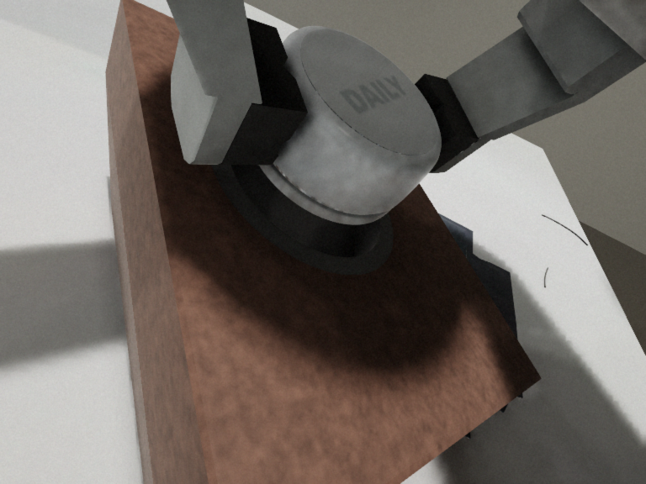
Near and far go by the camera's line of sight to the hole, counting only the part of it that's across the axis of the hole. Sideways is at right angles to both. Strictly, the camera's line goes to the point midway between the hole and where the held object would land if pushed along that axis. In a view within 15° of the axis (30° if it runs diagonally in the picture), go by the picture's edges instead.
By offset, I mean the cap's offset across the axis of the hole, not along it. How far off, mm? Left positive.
2 mm
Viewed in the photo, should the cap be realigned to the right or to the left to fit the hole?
Right
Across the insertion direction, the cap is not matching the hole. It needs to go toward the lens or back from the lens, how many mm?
Back from the lens, 1 mm.
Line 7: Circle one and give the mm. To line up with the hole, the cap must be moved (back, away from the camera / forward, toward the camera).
Back, away from the camera, 1 mm
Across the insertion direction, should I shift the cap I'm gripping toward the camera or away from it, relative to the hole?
I should shift it away from the camera.
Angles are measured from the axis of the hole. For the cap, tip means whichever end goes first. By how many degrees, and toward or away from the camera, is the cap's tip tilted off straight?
10 degrees, away from the camera.
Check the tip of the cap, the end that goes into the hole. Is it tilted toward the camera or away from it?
Away from it
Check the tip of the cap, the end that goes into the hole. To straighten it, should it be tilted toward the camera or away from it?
Toward the camera
